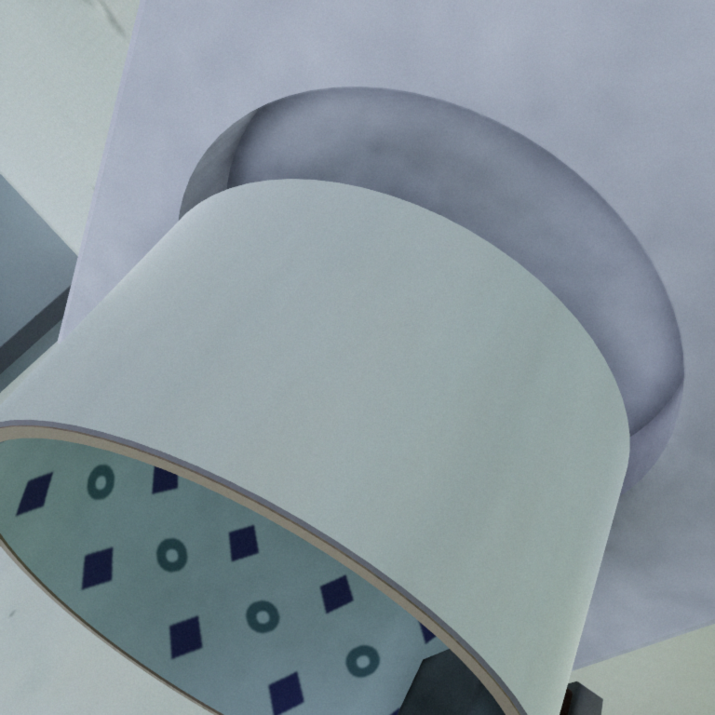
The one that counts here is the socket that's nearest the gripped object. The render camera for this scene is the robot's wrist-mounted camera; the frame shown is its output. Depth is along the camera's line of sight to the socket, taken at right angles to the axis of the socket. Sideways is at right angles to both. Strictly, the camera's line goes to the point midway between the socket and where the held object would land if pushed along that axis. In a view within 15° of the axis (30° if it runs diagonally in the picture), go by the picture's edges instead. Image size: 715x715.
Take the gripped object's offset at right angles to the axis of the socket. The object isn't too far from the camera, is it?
Yes, it is.
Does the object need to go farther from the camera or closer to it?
Closer to the camera, by 5.0 mm.
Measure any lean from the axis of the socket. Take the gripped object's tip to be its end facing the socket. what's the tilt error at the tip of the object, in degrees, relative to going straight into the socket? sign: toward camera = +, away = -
+3.6°
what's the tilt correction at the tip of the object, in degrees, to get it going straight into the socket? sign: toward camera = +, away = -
-3.6°
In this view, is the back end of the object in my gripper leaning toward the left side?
No
